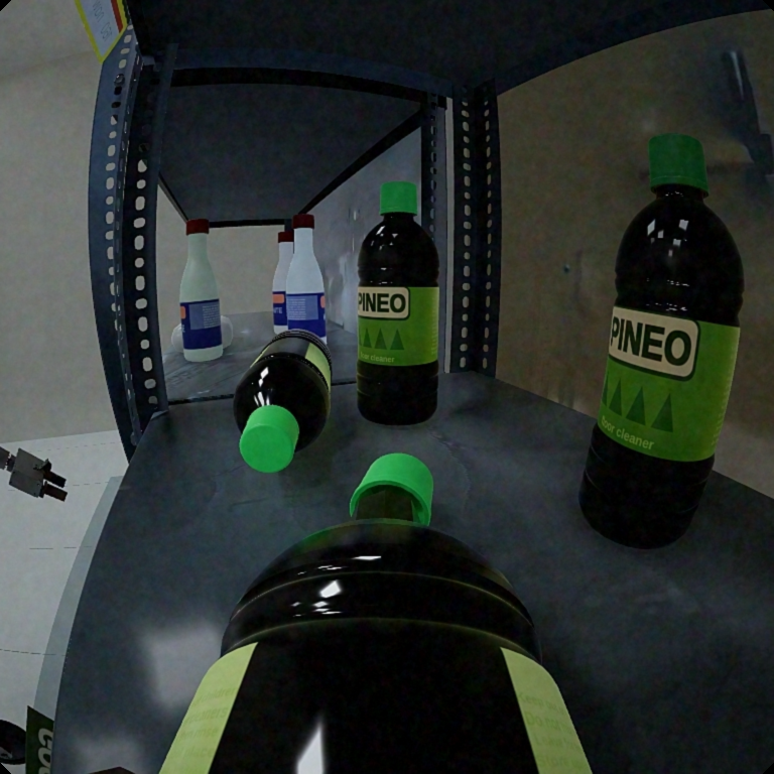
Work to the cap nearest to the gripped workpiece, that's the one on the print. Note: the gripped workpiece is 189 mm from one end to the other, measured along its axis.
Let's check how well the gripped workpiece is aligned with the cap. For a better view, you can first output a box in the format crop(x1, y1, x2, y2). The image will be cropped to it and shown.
crop(250, 400, 560, 710)
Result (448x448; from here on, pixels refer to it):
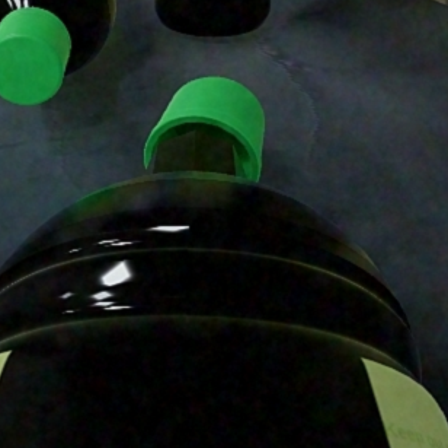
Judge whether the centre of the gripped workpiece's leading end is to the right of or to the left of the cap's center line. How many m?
0.001 m left
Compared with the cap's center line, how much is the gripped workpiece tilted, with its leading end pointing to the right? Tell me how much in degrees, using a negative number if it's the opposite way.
-9
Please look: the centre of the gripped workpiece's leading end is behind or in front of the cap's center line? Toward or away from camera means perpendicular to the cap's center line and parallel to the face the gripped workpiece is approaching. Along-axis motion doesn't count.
in front
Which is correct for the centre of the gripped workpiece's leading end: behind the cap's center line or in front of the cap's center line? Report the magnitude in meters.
0.001 m in front
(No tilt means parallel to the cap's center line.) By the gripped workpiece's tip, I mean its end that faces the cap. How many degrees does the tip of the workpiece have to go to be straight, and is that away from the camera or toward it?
7°, toward the camera
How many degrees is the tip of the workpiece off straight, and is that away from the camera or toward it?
7°, away from the camera
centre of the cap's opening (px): (200, 166)
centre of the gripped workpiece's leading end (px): (195, 175)
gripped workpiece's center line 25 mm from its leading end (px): (193, 238)
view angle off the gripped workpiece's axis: 32°
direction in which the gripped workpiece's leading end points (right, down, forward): [0.01, -0.20, 0.98]
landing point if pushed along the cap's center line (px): (199, 161)
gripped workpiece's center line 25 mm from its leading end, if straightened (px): (170, 243)
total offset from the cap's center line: 0.002 m
